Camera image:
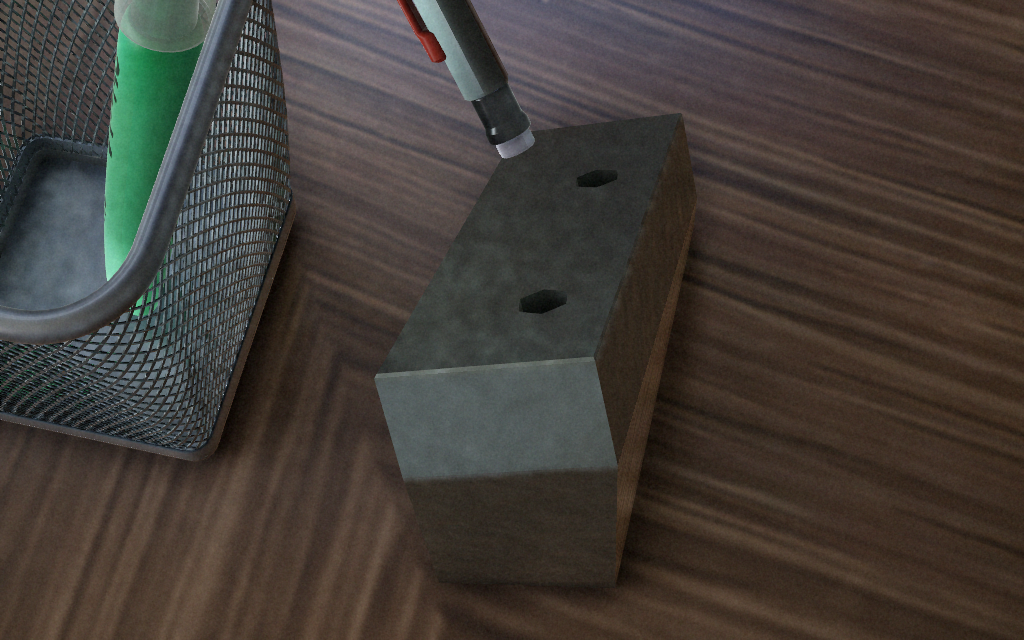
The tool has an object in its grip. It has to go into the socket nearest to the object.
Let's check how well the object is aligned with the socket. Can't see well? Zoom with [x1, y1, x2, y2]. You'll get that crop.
[230, 0, 730, 500]
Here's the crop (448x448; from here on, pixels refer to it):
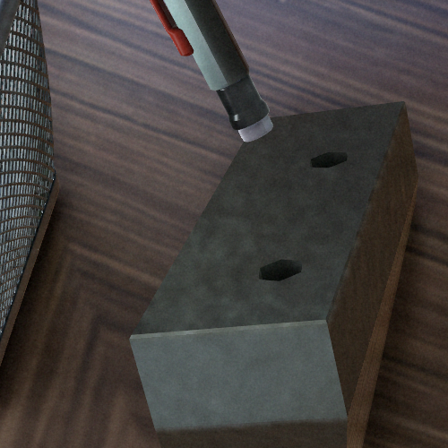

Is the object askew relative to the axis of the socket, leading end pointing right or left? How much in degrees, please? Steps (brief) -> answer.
Leading end at (259, 134)
20 mm back along its center line: (210, 41)
If it were straight, that would be at (236, 34)
The difference has a component of 26.7 px left
At about 5.41 px/mm, that's 26.7 / 5.41 = 4.9 mm
Its back end leans asin(4.9 / 20) = 14° that way, so its leading end points right
Answer: right, 14 degrees

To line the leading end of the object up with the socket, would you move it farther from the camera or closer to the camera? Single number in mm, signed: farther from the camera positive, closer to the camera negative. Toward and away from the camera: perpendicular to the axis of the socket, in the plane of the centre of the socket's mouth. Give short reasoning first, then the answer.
Leading end at (259, 134), socket at (280, 270)
Gap along the axis ≈ 26.2 mm
Pushed straight in, it lands at (286, 256)
Its miss has a component of 11.4 px farther from the camera
Scale that way ≈ 2.16 px/mm
Offset = 11.4 / 2.16 = 5.3 mm
Answer: -5.3

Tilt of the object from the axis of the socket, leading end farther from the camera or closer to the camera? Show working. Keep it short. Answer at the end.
If it were straight, the object would be seen about 70° from end-on
It's seen about 78° from end-on
Its back end leans 78 - 70 = 8° farther from the camera, so its leading end points closer to the camera
Answer: closer

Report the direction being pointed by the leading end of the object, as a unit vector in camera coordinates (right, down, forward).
[0.45, 0.84, 0.29]

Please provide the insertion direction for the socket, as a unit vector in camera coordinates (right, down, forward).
[0.21, 0.88, 0.43]

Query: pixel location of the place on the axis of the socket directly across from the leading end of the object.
(252, 146)

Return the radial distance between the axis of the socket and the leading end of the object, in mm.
5.6 mm
